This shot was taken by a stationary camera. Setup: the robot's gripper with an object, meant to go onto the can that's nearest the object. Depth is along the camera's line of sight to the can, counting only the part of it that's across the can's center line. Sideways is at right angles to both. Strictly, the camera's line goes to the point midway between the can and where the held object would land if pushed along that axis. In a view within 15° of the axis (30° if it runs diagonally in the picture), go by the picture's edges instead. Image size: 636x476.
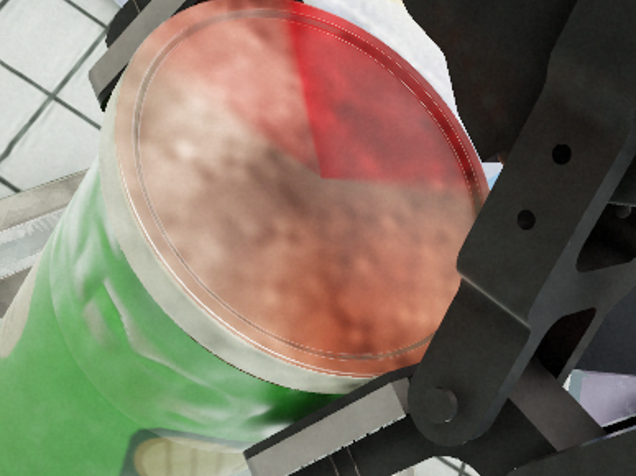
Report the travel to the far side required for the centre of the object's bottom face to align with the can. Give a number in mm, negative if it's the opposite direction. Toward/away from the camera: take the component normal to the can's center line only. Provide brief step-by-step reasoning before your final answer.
Leading end at (304, 195), can at (295, 212)
Gap along the axis ≈ 8.8 mm
Pushed straight on, it lands at (281, 219)
Its miss has a component of 15.4 px to the near side
Scale that way ≈ 4.45 px/mm
Offset = 15.4 / 4.45 = 3.5 mm
Answer: 3.5
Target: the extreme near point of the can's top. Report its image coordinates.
(178, 333)
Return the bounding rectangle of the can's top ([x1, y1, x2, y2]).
[106, 52, 452, 393]
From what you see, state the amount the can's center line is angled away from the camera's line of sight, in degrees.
40
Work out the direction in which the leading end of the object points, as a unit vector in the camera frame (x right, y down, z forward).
[-0.51, 0.40, 0.76]
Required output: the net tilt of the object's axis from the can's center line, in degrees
0
